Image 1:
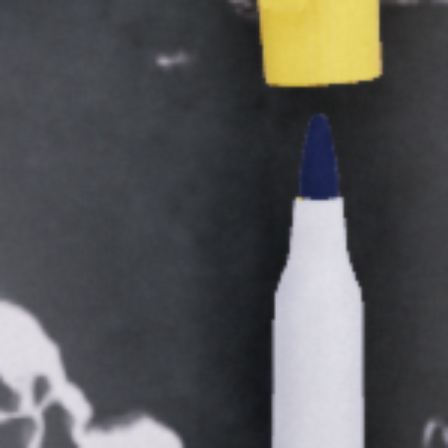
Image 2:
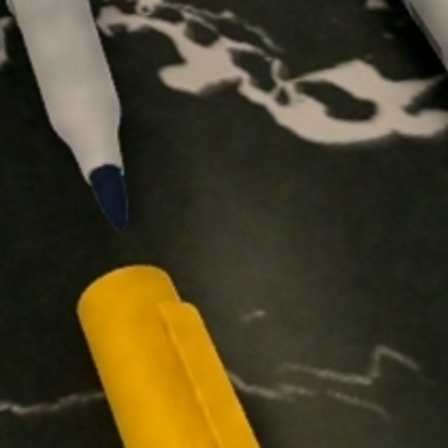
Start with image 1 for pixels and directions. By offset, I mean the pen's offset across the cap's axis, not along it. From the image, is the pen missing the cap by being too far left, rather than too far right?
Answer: Yes
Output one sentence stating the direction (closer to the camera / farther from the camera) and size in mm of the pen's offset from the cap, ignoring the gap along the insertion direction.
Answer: The pen is 9.1 mm closer to the camera.
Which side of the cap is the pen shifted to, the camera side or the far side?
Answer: The camera side, 9.1 mm.
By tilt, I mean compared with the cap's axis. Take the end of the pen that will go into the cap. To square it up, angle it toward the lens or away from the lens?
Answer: Toward the lens
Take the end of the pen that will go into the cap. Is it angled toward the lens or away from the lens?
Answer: Away from the lens
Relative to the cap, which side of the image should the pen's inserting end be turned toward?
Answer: Left
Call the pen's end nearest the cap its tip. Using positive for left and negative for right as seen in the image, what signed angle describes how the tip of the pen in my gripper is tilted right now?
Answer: -4°
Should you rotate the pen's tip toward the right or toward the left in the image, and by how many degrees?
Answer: Toward the left, 4°
